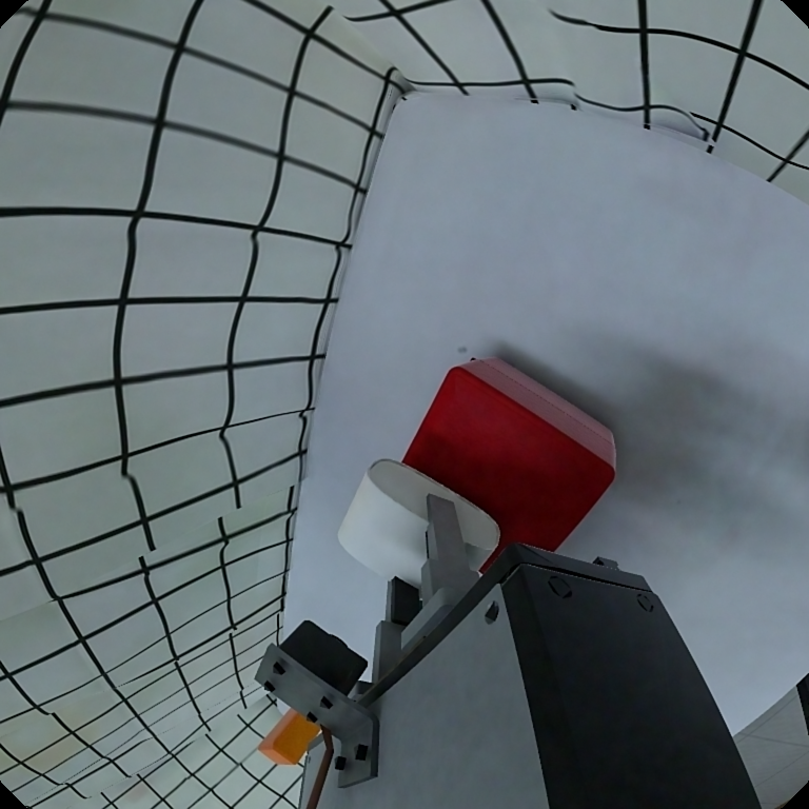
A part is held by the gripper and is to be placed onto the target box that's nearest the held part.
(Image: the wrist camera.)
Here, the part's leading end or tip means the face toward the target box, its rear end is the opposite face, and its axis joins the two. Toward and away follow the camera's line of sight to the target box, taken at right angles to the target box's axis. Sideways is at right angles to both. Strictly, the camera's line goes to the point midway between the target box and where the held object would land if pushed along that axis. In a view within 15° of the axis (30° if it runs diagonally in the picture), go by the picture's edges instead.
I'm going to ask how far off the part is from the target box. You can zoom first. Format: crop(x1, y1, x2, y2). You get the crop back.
crop(210, 250, 660, 700)
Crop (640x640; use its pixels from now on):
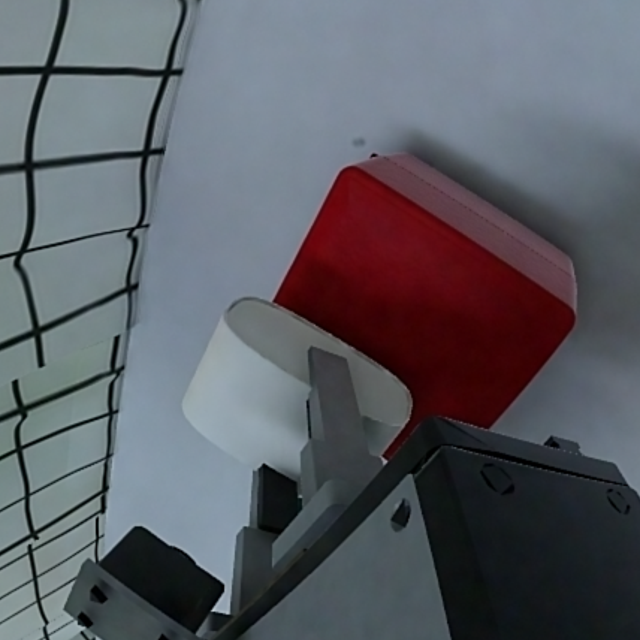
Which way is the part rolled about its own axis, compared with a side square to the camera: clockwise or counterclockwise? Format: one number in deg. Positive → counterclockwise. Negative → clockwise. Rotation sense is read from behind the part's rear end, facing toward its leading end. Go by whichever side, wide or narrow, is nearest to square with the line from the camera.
-2
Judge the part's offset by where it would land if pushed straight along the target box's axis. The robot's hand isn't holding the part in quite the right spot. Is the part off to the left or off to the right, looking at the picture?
It's off to the left.
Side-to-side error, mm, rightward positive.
-15 mm
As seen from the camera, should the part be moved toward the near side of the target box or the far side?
near
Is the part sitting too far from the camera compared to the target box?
Yes
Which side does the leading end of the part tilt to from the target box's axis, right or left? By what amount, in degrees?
Left, 9°
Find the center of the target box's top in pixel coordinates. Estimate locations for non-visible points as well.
(391, 346)
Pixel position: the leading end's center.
(308, 378)
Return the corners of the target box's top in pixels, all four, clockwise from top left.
(349, 192), (550, 326), (423, 475), (260, 356)
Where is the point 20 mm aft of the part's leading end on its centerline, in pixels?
(292, 406)
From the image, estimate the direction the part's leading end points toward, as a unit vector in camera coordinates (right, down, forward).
[0.32, -0.22, 0.92]
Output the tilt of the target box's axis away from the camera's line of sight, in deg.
30°
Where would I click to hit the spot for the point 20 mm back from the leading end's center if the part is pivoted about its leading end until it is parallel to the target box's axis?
(283, 403)
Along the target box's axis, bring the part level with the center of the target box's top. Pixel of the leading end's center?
(332, 354)
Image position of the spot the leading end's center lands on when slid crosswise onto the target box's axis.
(371, 371)
